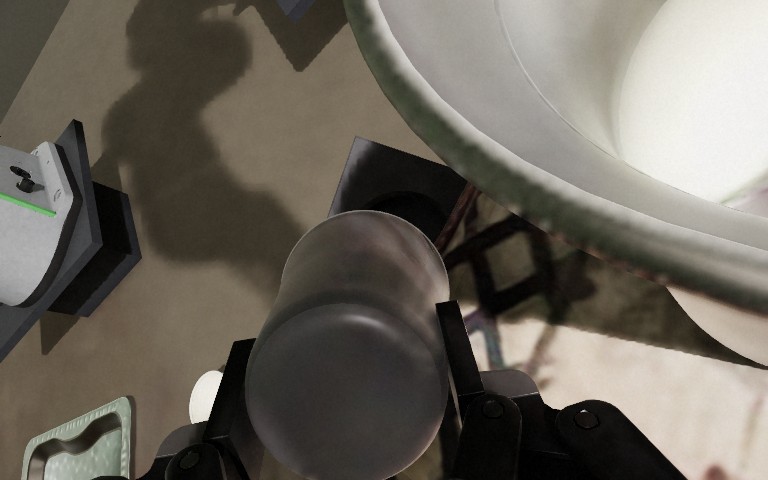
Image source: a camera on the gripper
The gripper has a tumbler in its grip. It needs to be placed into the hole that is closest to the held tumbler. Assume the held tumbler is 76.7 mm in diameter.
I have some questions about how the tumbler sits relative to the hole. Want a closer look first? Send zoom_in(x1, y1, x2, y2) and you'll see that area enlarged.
zoom_in(170, 100, 550, 480)
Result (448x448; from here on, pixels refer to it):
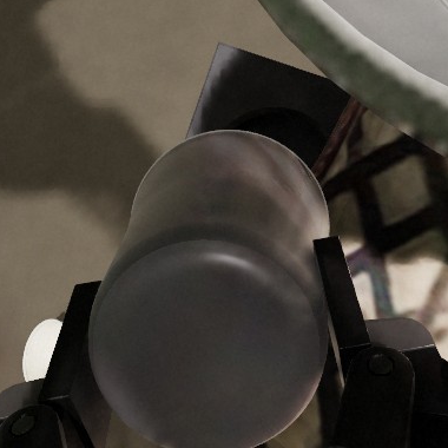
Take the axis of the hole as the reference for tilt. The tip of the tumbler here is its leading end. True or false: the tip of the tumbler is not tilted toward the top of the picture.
False
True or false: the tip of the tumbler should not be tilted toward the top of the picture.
True
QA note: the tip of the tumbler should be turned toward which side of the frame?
Right
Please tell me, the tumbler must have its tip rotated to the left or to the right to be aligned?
To the right.
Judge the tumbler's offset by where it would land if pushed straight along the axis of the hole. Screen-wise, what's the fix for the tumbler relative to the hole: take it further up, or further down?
Take it further up on the screen.
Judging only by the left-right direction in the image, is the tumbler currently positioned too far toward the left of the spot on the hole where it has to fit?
Yes
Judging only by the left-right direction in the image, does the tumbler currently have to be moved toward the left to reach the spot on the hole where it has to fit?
No
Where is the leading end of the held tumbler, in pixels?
(229, 228)
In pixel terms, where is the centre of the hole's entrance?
(274, 175)
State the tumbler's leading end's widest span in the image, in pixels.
199 px
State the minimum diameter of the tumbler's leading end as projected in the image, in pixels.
192 px
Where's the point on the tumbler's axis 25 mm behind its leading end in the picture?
(226, 246)
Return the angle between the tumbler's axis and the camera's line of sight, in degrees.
14°
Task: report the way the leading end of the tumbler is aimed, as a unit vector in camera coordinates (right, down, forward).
[0.01, -0.14, 0.99]
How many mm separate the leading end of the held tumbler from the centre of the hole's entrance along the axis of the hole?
Can't tell exactly when looking along the axis: roughly 104 to 140 mm. A look from the side would settle it.
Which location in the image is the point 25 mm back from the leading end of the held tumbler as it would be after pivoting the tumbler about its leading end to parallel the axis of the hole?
(224, 233)
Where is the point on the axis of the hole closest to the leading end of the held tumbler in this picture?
(272, 171)
